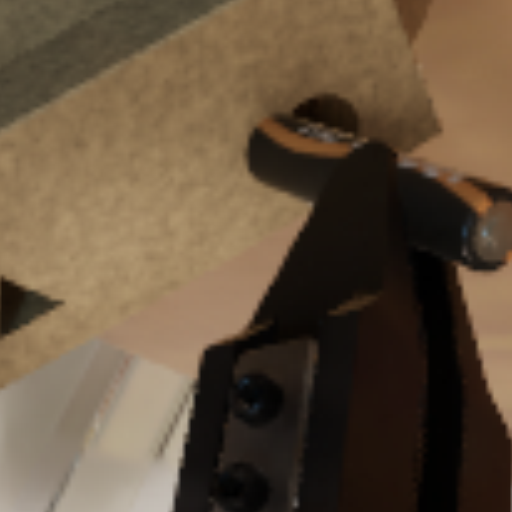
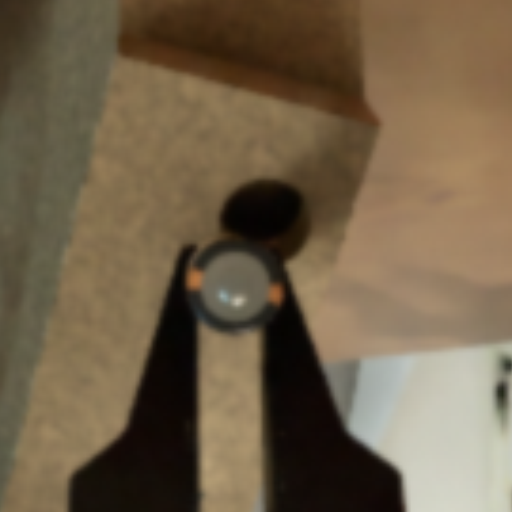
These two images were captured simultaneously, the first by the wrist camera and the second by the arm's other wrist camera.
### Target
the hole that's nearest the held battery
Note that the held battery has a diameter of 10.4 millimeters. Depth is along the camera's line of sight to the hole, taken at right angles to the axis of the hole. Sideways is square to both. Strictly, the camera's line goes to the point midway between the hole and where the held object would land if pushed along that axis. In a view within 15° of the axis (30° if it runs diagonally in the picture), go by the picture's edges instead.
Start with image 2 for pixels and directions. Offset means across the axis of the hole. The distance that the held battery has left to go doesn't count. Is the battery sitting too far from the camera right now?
Yes

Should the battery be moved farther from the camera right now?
No

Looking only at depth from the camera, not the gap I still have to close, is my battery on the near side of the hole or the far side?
It's on the far side.

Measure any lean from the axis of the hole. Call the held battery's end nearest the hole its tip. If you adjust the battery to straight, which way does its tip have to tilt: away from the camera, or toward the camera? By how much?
Toward the camera, 17 degrees

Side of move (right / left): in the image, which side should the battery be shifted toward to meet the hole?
Right

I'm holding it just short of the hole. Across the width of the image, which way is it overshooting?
To the left.

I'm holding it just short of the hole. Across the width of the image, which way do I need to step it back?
To the right.
